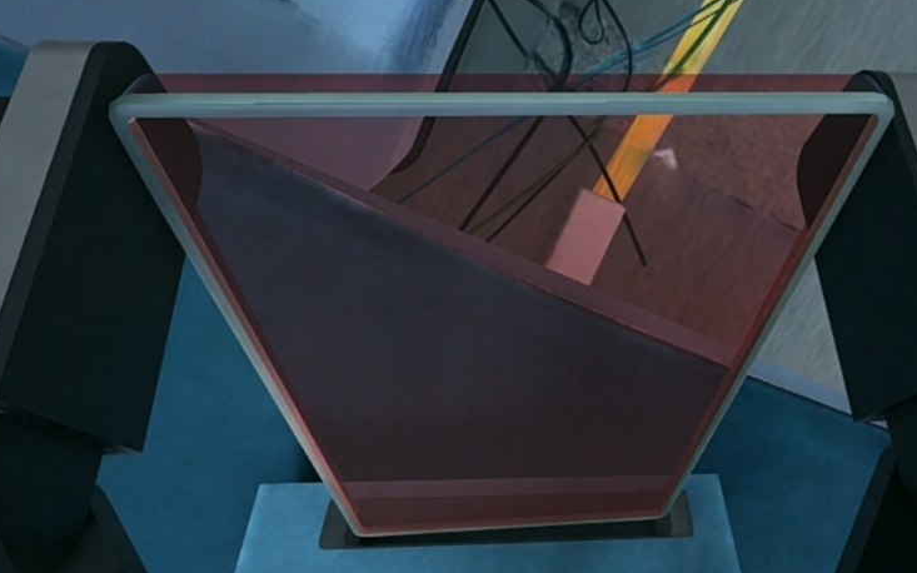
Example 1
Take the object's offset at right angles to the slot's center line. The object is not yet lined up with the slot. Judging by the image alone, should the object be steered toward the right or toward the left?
Toward the left
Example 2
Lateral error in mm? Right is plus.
1 mm
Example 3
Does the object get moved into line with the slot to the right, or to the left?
left
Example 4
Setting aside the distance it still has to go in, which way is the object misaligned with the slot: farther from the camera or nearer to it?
Nearer
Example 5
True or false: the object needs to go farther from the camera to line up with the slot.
True
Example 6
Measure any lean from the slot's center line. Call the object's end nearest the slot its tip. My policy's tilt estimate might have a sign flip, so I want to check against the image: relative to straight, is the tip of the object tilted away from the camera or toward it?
The tip is tilted away from the camera.
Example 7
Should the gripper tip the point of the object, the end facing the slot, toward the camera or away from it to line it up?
Toward the camera
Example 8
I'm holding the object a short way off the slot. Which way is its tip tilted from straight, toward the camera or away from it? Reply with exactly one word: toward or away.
away
